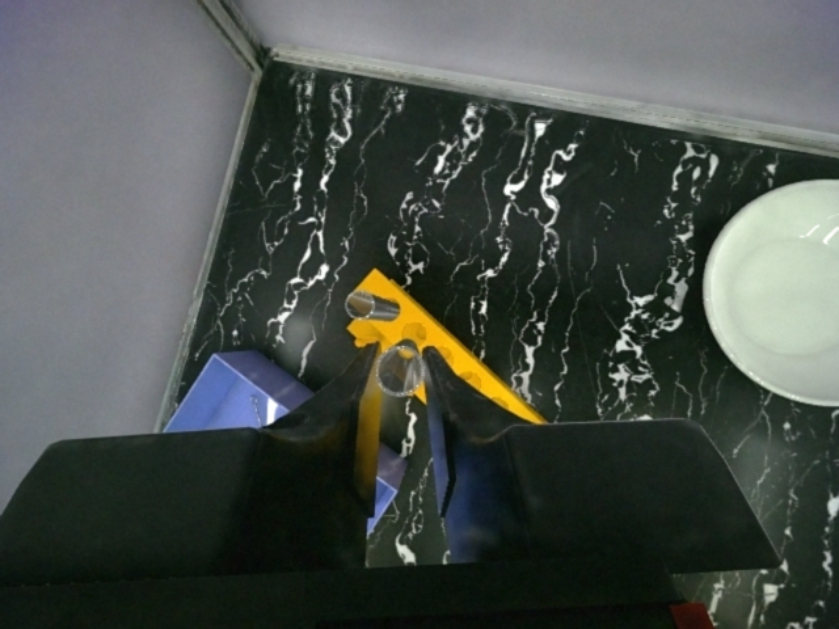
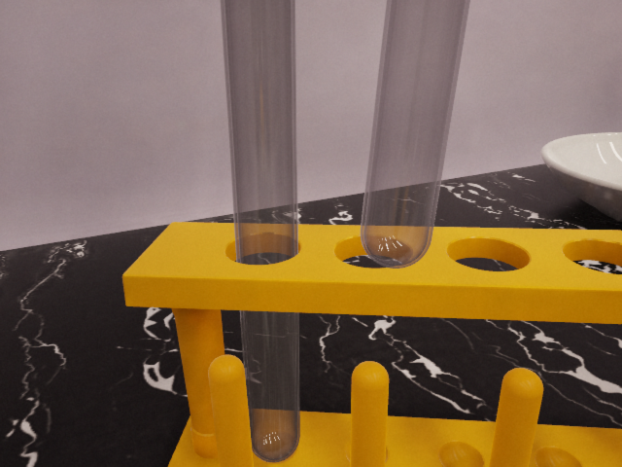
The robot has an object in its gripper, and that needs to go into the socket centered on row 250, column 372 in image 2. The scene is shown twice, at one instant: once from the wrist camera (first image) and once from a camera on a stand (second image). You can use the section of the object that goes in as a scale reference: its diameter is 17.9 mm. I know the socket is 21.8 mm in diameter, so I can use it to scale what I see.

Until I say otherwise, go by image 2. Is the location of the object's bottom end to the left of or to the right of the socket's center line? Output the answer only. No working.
right
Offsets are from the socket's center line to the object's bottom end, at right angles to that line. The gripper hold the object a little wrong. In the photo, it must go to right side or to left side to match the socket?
Left side
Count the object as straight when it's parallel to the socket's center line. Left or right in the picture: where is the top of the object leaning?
Right
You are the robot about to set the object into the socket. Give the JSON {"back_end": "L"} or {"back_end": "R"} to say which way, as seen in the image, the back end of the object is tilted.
{"back_end": "R"}
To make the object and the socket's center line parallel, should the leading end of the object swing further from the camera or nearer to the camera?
further
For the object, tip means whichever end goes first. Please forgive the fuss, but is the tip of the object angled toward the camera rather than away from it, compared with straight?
Yes
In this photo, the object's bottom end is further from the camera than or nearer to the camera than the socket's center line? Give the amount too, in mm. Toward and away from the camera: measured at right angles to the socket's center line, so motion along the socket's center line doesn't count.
nearer, 13.4 mm
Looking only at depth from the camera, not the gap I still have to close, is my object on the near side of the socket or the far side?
It's on the near side.
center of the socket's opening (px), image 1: (414, 333)
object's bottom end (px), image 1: (407, 348)
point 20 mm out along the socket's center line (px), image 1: (411, 333)
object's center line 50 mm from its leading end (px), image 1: (406, 351)
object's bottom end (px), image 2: (391, 265)
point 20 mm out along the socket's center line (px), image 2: (374, 183)
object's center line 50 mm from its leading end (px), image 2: (419, 63)
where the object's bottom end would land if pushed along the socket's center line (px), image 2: (390, 272)
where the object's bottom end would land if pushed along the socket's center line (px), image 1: (407, 348)
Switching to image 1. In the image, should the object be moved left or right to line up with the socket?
Right
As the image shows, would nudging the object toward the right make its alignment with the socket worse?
No
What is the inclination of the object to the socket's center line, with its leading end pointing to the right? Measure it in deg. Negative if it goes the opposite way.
-7
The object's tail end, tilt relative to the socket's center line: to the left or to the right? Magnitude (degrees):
right, 7°
